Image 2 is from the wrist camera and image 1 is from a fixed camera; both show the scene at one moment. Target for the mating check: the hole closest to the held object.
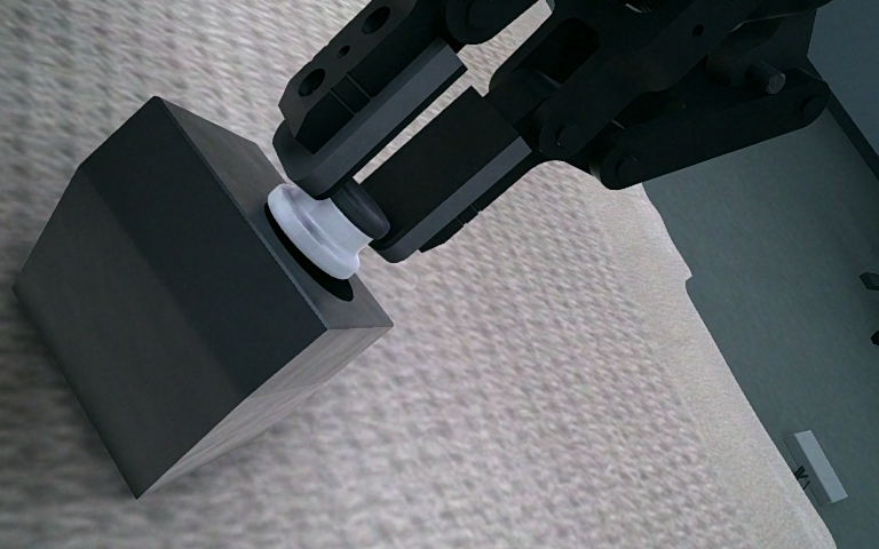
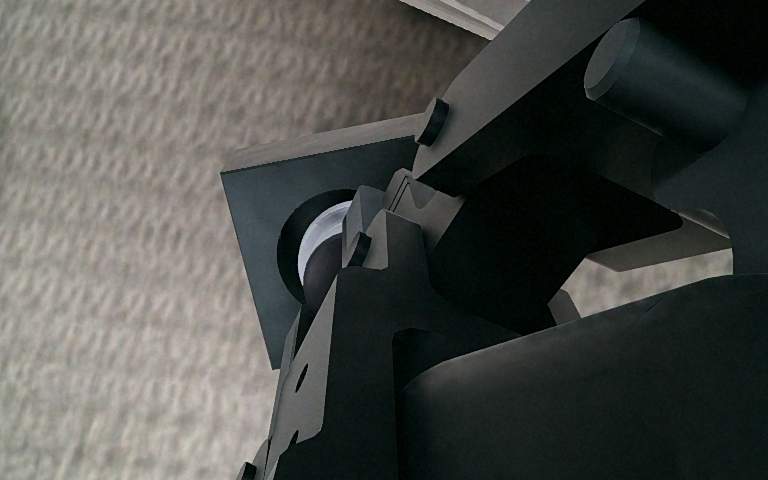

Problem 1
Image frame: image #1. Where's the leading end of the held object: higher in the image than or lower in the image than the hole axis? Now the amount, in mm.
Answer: higher, 2.4 mm

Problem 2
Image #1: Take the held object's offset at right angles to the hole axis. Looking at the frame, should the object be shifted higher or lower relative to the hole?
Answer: Lower

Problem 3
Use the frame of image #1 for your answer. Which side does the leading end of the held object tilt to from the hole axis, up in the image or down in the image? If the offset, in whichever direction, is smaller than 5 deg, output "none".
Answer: none

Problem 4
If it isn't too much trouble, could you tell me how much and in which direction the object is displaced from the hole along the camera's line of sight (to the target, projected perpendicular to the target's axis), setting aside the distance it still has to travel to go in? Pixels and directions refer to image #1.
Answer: 1.5 mm away from the camera

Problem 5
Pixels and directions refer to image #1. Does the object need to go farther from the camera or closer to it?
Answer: Closer to the camera, by 1.5 mm.
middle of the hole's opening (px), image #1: (310, 251)
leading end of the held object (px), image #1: (306, 238)
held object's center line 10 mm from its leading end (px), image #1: (343, 205)
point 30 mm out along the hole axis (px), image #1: (423, 153)
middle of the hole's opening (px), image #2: (346, 256)
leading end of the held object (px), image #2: (361, 258)
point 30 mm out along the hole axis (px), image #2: (341, 324)
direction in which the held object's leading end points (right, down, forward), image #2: [-0.04, -0.31, 0.95]
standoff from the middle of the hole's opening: 0.9 mm
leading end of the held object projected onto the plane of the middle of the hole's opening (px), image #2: (361, 256)
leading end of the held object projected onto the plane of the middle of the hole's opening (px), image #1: (303, 241)
